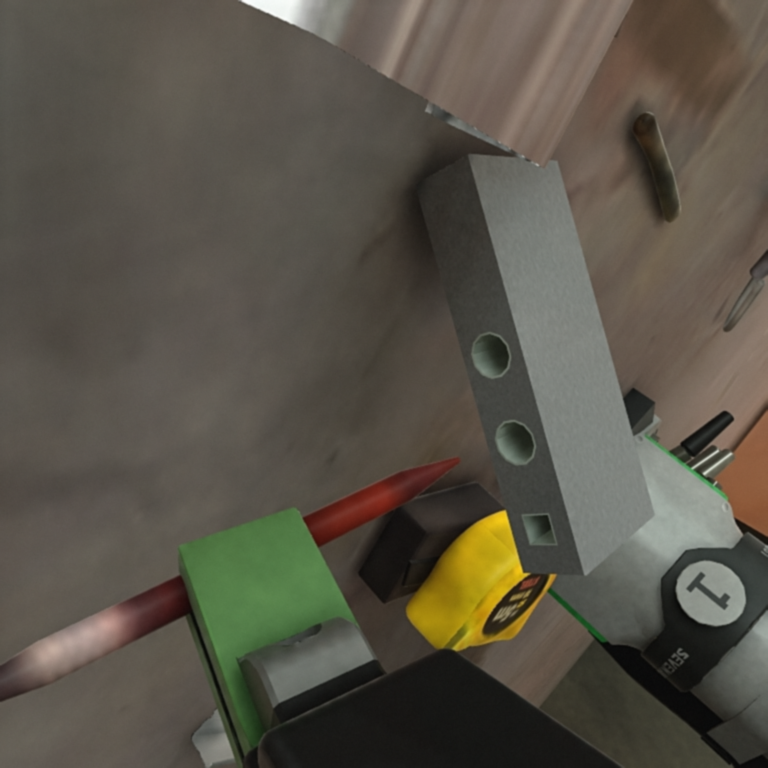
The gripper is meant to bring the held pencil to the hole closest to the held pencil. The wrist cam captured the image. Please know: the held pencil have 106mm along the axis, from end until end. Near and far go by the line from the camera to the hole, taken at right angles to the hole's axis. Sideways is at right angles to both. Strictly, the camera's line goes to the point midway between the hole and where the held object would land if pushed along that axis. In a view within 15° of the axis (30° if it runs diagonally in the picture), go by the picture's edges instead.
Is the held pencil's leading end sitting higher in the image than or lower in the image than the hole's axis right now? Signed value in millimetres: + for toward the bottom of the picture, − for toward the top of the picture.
-2

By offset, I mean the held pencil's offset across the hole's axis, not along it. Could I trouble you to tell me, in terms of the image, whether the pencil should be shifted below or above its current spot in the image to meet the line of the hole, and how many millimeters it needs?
Below, 2 mm

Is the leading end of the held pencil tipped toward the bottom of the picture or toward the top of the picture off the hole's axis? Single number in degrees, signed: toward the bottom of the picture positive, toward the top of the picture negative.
-1

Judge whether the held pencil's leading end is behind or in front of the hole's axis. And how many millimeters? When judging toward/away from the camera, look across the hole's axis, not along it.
2 mm behind

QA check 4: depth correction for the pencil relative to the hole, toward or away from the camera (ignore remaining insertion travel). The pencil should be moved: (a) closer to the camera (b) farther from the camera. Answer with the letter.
a

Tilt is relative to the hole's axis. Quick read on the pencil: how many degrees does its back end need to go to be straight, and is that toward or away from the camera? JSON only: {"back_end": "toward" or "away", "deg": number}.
{"back_end": "toward", "deg": 11}

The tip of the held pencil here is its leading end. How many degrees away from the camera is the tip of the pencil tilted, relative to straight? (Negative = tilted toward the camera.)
-11°

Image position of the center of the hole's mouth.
[515, 442]

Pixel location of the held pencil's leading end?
[459, 458]

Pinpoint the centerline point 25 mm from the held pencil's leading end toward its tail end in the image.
[378, 498]

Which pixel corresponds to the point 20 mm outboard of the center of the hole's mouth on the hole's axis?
[469, 464]

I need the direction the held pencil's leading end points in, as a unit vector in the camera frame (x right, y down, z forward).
[0.78, -0.29, 0.55]

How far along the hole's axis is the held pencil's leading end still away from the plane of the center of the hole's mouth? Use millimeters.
20 mm

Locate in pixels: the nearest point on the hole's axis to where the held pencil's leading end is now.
[470, 464]

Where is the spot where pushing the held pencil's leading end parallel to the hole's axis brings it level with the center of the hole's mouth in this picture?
[504, 437]
